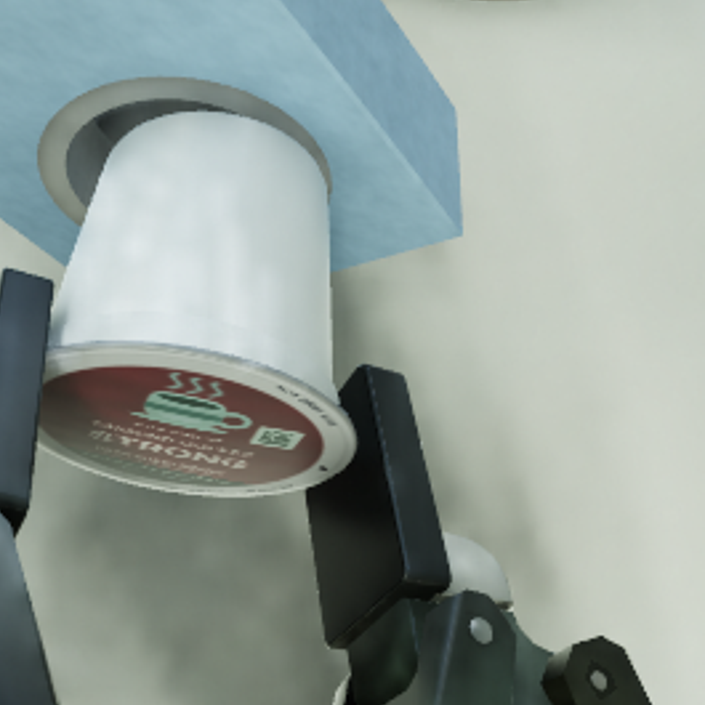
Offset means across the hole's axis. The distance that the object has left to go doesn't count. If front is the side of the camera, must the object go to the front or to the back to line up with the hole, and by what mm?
To the back, 2.8 mm.

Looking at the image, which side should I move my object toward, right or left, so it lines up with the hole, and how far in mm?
Left, 5.5 mm

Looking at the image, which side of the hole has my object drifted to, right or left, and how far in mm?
Right, 5.5 mm
